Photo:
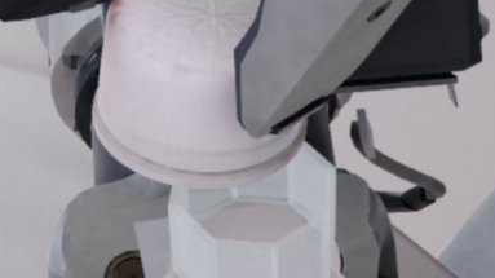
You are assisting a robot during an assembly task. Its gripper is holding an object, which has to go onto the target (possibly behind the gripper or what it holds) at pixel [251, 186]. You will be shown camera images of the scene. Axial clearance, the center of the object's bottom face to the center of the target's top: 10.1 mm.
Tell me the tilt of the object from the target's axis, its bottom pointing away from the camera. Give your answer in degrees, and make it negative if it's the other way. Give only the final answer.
-6
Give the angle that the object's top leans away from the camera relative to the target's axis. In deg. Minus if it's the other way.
6
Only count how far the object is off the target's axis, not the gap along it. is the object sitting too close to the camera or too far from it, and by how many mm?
too far from the camera, 6 mm
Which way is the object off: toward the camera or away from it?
Away from the camera, 6 mm.
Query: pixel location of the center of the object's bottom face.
(199, 117)
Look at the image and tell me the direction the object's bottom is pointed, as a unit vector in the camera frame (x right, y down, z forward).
[-0.08, 0.76, 0.64]
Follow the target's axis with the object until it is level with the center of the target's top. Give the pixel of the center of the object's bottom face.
(201, 162)
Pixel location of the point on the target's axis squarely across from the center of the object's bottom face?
(250, 141)
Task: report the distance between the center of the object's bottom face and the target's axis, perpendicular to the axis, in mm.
10 mm
